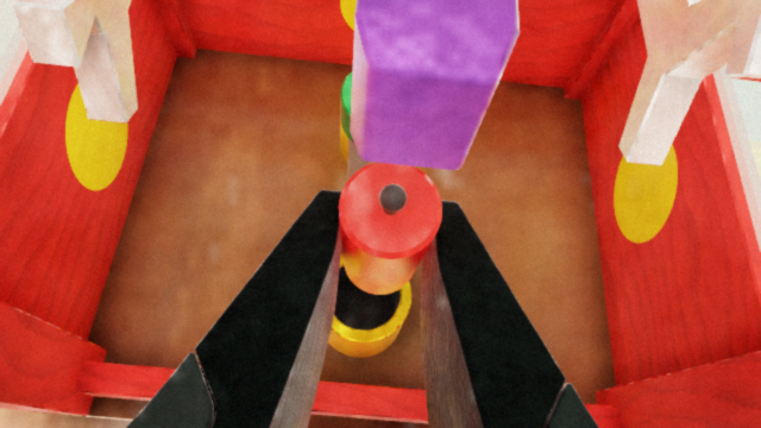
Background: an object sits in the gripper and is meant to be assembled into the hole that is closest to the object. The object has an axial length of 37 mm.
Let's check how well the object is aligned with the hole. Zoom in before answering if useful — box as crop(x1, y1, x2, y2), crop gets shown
crop(280, 60, 640, 420)
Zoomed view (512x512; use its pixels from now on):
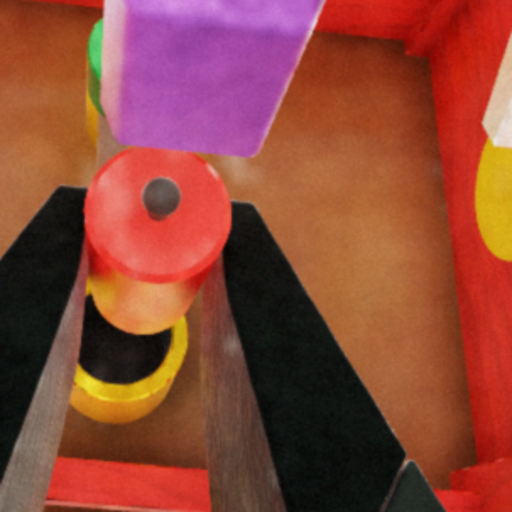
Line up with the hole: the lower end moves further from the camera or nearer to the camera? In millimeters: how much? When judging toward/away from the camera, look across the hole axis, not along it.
nearer, 4.1 mm
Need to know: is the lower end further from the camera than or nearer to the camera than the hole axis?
further
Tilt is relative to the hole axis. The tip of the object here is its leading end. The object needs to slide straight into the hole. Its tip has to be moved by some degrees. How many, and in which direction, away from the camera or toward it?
7.8 degrees, toward the camera.
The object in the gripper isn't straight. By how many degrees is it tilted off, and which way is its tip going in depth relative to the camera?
7.8°, tip away from the camera
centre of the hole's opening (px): (120, 332)
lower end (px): (142, 283)
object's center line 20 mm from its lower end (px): (151, 243)
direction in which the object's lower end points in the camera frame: [-0.05, 0.30, 0.95]
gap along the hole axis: 10.6 mm
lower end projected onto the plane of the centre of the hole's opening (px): (137, 308)
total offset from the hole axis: 4.5 mm
